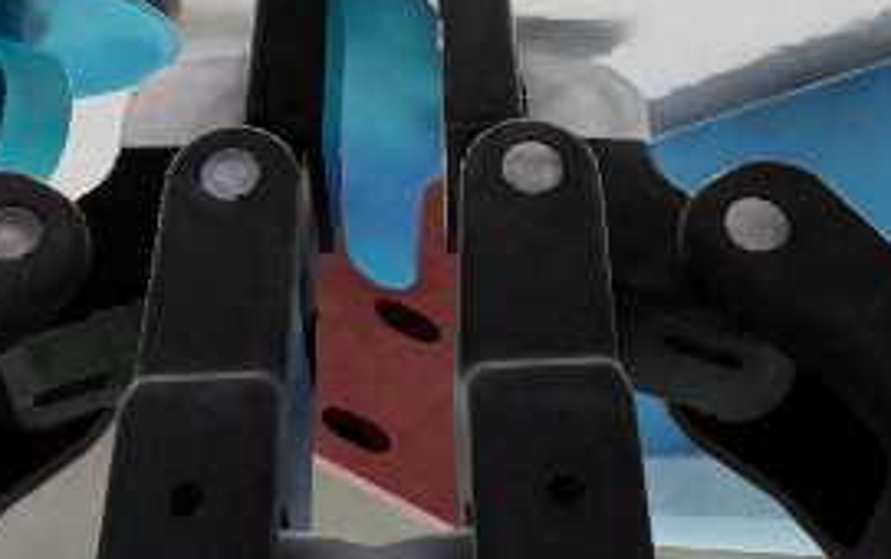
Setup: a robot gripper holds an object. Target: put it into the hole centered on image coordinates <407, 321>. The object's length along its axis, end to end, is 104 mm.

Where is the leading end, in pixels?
(381, 279)

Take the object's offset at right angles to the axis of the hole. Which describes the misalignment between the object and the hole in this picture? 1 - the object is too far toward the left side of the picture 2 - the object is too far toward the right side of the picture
1

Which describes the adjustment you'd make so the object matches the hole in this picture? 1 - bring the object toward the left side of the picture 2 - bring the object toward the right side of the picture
2

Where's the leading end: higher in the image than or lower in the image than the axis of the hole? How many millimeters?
Higher, 3 mm

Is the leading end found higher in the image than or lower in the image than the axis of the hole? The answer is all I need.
Higher

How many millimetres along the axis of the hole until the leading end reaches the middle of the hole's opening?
Hard to tell from nearly end-on: roughly 23 to 51 mm. A side view would help.

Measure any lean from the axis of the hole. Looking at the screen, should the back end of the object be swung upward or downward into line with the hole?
downward

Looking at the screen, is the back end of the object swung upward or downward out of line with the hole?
upward

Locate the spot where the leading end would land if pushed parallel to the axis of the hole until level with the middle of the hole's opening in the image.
(357, 301)

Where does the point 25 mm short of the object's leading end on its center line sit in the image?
(382, 222)

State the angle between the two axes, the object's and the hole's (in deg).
14 degrees
